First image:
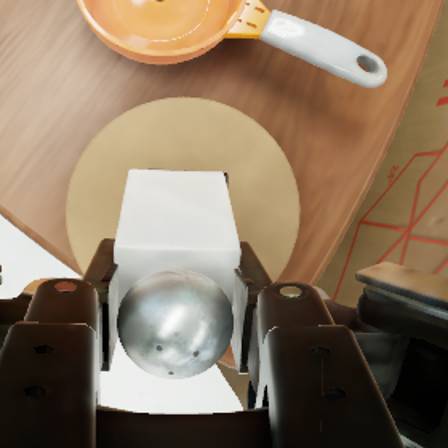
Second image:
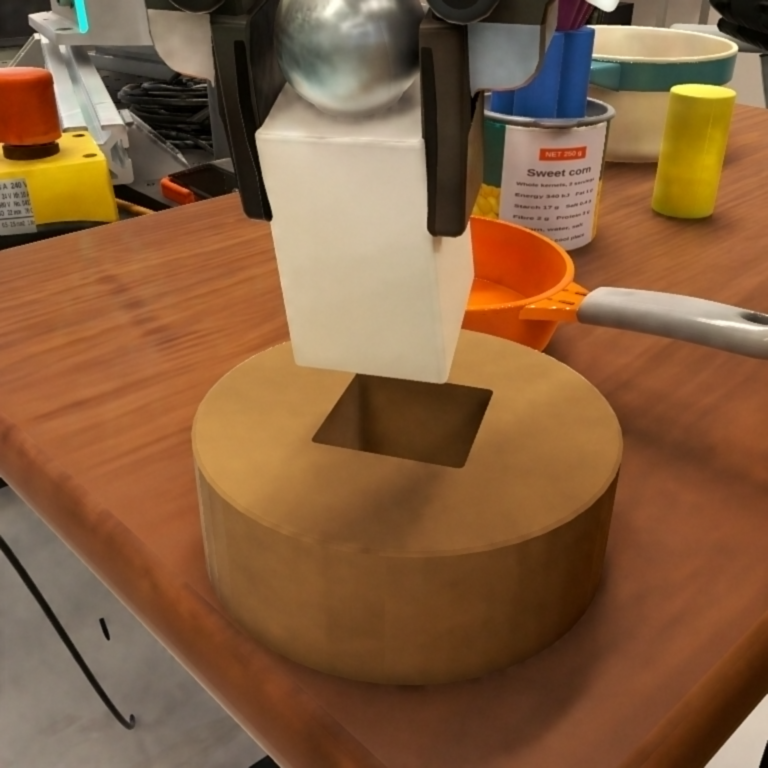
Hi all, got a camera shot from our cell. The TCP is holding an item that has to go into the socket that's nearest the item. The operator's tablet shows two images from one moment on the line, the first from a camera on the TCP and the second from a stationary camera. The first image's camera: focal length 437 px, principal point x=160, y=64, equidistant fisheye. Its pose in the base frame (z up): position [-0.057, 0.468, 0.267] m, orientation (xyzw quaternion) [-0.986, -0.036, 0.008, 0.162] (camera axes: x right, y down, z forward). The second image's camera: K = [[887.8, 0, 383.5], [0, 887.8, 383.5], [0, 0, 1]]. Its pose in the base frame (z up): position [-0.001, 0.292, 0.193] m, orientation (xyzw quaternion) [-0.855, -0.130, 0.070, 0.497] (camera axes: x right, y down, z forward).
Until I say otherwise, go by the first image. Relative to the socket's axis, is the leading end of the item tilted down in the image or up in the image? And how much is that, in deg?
up, 21 degrees

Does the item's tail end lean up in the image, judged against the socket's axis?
no

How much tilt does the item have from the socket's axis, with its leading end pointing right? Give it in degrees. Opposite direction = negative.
1

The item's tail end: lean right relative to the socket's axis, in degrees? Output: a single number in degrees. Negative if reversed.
-1

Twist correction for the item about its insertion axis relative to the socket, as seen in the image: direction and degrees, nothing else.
clockwise 2°

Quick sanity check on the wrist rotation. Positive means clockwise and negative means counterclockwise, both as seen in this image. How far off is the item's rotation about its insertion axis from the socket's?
-2°
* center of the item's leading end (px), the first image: x=174, y=214
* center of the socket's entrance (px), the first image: x=184, y=212
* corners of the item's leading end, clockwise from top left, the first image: x=128, y=168, x=224, y=170, x=218, y=256, x=127, y=254
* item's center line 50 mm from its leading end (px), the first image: x=175, y=285
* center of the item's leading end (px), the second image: x=387, y=319
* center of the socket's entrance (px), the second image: x=406, y=414
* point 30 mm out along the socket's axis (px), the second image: x=409, y=298
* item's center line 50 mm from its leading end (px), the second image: x=362, y=126
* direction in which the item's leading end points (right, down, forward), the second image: [0.09, 0.64, 0.76]
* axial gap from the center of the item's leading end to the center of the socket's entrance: 24.6 mm
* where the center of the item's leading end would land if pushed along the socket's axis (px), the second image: x=386, y=412
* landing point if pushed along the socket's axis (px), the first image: x=172, y=213

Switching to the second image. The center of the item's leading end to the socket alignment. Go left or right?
right

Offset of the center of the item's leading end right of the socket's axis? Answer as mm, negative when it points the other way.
-4.8
